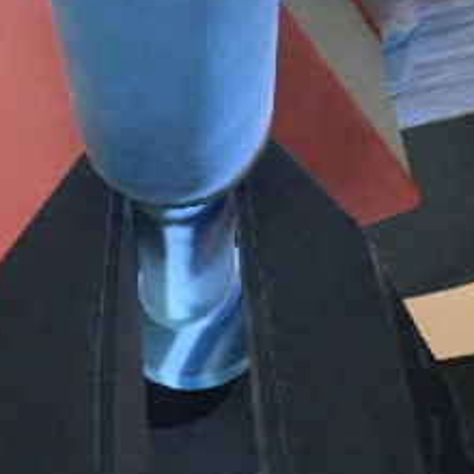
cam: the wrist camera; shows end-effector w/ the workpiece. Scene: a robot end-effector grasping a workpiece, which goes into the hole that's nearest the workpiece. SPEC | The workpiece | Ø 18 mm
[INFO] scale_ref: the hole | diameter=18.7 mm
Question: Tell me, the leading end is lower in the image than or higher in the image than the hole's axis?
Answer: Higher
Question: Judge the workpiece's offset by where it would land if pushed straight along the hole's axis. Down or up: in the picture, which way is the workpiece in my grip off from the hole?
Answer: up
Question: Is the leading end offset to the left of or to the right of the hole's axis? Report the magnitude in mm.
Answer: Right, 3 mm
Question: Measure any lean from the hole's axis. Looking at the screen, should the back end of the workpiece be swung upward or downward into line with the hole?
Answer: downward
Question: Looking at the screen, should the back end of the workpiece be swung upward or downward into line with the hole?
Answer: downward
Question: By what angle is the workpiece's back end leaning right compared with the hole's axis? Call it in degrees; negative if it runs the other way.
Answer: 1
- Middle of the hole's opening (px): (161, 340)
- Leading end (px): (191, 311)
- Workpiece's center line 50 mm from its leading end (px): (176, 31)
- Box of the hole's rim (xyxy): [74, 258, 248, 428]
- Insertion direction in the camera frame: [0.06, 0.39, 0.92]
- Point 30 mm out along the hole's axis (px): (141, 254)
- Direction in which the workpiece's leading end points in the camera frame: [0.05, 0.49, 0.87]
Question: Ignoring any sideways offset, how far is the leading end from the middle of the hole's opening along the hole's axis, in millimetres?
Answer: Can't tell exactly when looking along the axis: probably 0 to 11 mm. A look from the side would settle it.
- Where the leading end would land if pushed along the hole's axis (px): (191, 316)
